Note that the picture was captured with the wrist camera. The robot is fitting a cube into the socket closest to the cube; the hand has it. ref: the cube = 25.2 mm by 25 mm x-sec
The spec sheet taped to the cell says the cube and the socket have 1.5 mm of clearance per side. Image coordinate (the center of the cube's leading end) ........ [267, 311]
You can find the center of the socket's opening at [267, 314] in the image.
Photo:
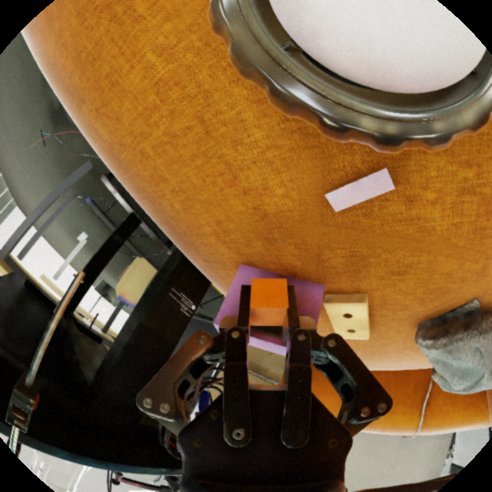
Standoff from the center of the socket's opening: 5.4 mm
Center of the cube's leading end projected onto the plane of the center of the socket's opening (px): [267, 314]
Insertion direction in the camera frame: [0.07, 0.63, 0.77]
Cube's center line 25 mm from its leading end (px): [269, 292]

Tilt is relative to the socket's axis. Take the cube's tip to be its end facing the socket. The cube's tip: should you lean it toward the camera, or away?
away

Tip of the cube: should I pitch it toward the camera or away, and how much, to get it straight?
Away, 9.5°

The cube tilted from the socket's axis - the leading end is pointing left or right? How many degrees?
Left, 0.5°

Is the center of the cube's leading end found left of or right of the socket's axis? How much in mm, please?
Right, 0.2 mm

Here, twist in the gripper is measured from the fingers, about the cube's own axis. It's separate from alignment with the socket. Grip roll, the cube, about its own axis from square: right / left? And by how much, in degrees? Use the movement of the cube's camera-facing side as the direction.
0.0°

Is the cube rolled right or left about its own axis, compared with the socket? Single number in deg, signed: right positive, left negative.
17.2

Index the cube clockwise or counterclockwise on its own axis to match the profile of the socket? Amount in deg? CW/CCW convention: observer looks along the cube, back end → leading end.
Clockwise, 17.2°
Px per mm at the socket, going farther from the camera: 1.2

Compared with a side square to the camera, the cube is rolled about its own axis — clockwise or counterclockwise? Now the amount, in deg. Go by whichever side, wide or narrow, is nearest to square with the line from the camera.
Counterclockwise, 3.8°
